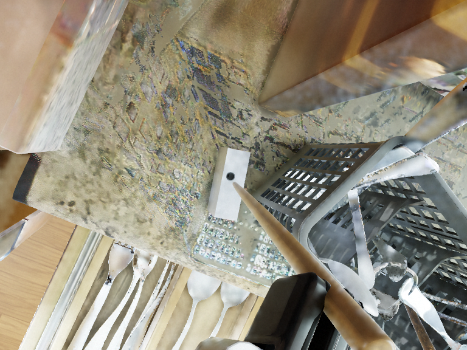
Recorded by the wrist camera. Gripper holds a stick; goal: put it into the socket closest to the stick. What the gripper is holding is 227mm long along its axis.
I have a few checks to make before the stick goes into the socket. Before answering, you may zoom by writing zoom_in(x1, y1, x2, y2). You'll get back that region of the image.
zoom_in(180, 130, 280, 230)
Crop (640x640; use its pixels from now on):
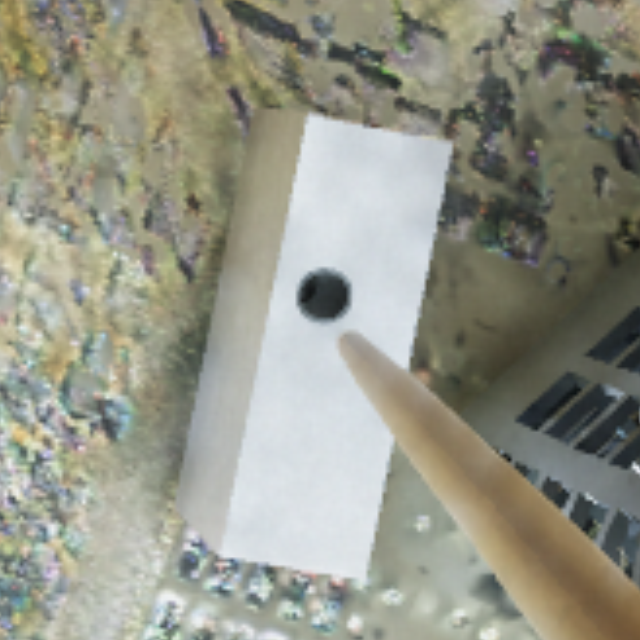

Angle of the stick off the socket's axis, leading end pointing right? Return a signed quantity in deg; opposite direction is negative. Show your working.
Leading end at (349, 343)
50 mm back along its center line: (419, 424)
If it were straight, that would be at (457, 393)
The difference has a component of 37.6 px left
At about 10.01 px/mm, that's 37.6 / 10.01 = 3.8 mm
Its rear end leans asin(3.8 / 50) = 4° that way, so its leading end points right
Final answer: 4

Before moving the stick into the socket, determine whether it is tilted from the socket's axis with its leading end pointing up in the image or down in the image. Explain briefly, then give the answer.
Leading end at (349, 343)
50 mm back along its center line: (419, 424)
If it were straight, that would be at (457, 393)
The difference has a component of 30.7 px down in the image
At about 10.17 px/mm, that's 30.7 / 10.17 = 3.0 mm
Its rear end leans asin(3.0 / 50) = 3° that way, so its leading end points up in the image
Final answer: up

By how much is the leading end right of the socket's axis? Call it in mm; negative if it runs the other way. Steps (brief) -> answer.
Leading end at (349, 343), socket at (324, 295)
Gap along the axis ≈ 28.2 mm
Pushed straight in, it lands at (303, 321)
Its miss has a component of 21.4 px left
Scale that way ≈ 7.83 px/mm
Offset = 21.4 / 7.83 = 2.7 mm
Final answer: -2.7

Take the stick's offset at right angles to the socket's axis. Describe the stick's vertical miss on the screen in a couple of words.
Too far down

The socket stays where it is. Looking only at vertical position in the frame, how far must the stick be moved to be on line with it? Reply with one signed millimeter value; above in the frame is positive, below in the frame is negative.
+3.1 mm
